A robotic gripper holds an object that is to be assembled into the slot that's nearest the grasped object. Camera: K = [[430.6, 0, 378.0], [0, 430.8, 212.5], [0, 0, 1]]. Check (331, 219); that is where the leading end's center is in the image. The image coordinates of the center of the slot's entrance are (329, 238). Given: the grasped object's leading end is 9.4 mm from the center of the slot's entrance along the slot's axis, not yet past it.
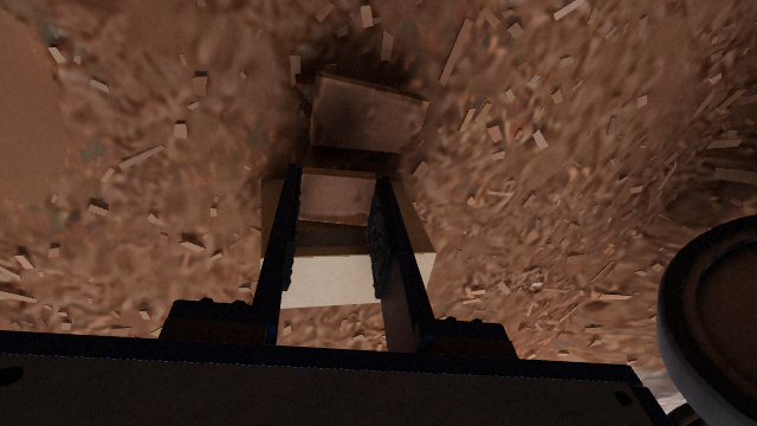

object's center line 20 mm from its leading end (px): (335, 180)
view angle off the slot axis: 51°
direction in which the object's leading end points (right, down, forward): [-0.13, 0.89, 0.44]
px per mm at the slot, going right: 2.1
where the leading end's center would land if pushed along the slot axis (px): (330, 235)
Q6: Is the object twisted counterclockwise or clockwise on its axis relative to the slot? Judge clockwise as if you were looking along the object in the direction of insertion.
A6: clockwise
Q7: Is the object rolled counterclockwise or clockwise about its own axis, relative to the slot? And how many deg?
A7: clockwise, 8°
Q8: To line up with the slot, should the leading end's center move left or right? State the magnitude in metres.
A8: left, 0.0002 m
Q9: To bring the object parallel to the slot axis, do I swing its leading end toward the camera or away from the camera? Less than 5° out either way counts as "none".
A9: away
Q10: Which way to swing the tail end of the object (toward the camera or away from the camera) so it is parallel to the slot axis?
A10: toward
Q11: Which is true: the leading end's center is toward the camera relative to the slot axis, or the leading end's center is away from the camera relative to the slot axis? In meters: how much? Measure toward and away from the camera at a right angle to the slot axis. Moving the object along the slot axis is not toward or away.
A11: away, 0.0022 m
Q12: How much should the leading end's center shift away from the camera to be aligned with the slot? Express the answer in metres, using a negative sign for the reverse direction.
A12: -0.0022
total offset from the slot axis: 0.0022 m
